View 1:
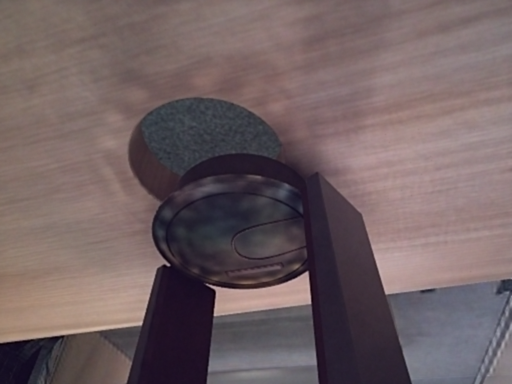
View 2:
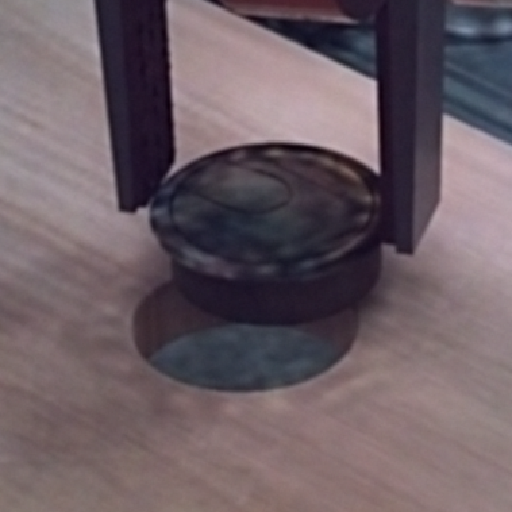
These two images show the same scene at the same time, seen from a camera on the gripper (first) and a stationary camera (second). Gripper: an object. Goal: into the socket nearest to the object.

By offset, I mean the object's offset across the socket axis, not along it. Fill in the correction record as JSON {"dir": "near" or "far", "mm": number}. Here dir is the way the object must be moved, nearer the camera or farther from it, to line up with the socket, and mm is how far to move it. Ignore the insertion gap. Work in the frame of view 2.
{"dir": "near", "mm": 15}

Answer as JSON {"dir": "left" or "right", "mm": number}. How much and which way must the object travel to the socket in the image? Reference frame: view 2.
{"dir": "left", "mm": 7}

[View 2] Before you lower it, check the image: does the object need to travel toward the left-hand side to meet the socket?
Yes
